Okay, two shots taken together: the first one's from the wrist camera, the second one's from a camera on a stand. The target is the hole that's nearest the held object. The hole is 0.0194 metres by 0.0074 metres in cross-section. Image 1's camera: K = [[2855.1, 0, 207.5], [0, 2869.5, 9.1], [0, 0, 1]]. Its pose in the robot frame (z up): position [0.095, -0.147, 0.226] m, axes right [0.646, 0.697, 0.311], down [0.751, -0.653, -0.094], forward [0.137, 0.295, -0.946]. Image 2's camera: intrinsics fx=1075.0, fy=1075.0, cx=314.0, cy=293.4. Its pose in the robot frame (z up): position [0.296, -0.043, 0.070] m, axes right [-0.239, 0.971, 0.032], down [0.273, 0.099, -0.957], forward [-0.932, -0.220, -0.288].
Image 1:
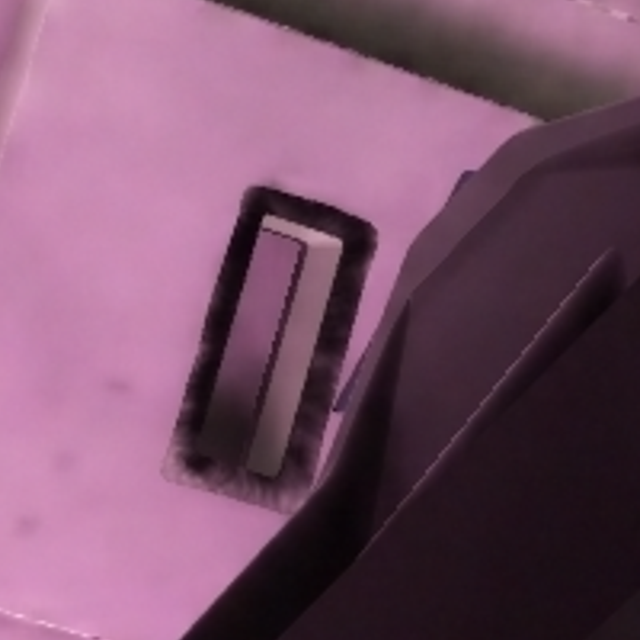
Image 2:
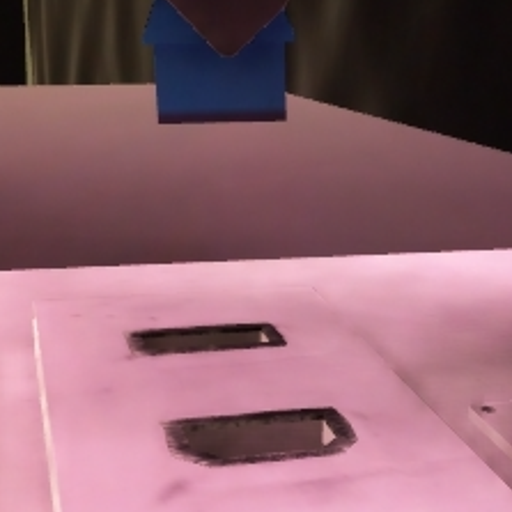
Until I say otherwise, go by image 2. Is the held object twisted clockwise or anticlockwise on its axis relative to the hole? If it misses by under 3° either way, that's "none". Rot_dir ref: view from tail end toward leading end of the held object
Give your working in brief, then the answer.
Across its leading end, its midline runs from (159, 121) to (285, 118)
Matched to the hole, that would run from (160, 123) to (283, 117)
So it's rolled about 13° clockwise
Answer: clockwise
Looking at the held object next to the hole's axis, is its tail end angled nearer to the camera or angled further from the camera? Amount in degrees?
further, 1°
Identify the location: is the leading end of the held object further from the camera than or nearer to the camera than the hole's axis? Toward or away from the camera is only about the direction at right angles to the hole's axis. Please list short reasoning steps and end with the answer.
Image 2: leading end at (223, 120), hole at (206, 337)
Image 1: leading end at (436, 313), hole at (272, 345)
Let g be the gap along the axis, d the offset away from image 2's camera, and s the offset to the right in image 2
s ≈ 2.3 mm
In image 2 it looks 31.8 mm out along the axis: 0.94 g + 0.33 d = 31.8
In image 1 it looks 10.8 mm out along the axis: 0.33 g - 0.85 d + 0.4 s = 10.8
Solving: g = 33.4 mm, d = 1.3 mm
Answer: further
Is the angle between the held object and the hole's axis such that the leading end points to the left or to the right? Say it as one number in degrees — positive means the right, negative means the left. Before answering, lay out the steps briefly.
Leading end at (223, 120)
10 mm back along its center line: (220, 50)
If it were straight, that would be at (223, 50)
The difference has a component of 3.4 px to the left
At about 6.99 px/mm, that's 3.4 / 6.99 = 0.5 mm
Its tail end leans asin(0.5 / 10) = 3° that way, so its leading end points to the right
Answer: 3
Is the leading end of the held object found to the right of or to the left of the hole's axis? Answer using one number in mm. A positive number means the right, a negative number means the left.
2.3
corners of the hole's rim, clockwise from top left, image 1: (264, 211), (349, 239), (280, 481), (193, 453)
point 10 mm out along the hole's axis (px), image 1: (317, 347)
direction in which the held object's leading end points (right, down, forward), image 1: [-0.27, 0.07, 0.96]
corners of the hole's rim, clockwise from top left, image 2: (139, 334), (262, 326), (273, 341), (146, 350)
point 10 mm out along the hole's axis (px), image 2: (206, 275)
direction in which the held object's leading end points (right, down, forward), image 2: [0.02, 0.96, 0.27]
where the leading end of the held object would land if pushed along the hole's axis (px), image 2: (221, 335)
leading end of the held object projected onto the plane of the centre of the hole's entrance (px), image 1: (271, 310)
